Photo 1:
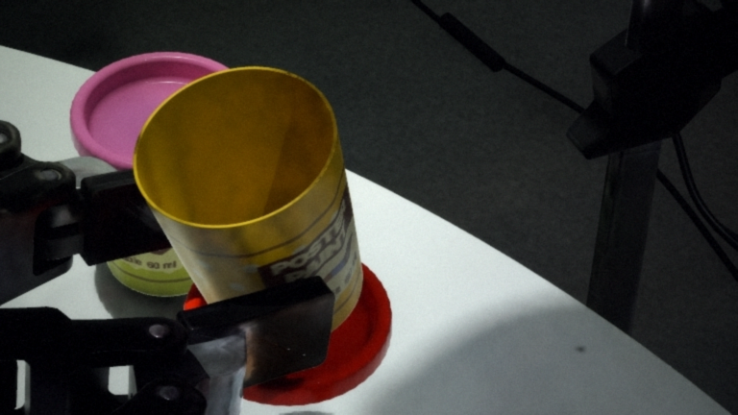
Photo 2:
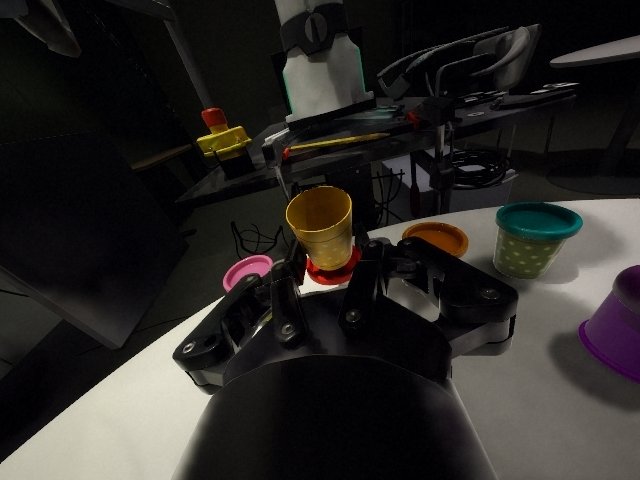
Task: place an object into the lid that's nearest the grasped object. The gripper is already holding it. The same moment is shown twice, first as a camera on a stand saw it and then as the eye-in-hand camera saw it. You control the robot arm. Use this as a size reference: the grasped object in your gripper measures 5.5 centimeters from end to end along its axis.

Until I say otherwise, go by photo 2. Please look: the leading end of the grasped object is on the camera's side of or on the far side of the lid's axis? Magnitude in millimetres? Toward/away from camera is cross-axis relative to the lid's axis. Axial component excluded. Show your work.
Photo 2: bottom at [331, 253], lid at [333, 259]
Photo 1: bottom at [288, 289], lid at [287, 310]
Let g be the gap along the axis, d the offset away from photo 2's camera, and s the offset to the right in photo 2
s ≈ -0.4 mm
In photo 2 it looks 5.5 mm out along the axis: 0.77 g + 0.64 d = 5.5
In photo 1 it looks 0.3 mm across the axis (right is positive): 0.82 d + 0.57 s = 0.3
Solving: g = 6.6 mm, d = 0.6 mm
Answer: Far side, 0.6 mm
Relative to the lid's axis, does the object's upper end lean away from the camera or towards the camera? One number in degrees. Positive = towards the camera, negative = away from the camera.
15
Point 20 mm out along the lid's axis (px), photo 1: [287, 251]
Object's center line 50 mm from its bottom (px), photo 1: [240, 159]
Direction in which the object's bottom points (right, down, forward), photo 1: [0.18, 0.61, 0.77]
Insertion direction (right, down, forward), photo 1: [-0.03, 0.73, 0.68]
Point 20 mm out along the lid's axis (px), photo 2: [328, 241]
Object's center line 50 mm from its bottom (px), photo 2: [319, 212]
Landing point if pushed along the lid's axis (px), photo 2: [332, 258]
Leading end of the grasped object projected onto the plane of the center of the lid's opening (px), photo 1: [288, 308]
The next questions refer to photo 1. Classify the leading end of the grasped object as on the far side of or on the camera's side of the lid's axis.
Far side
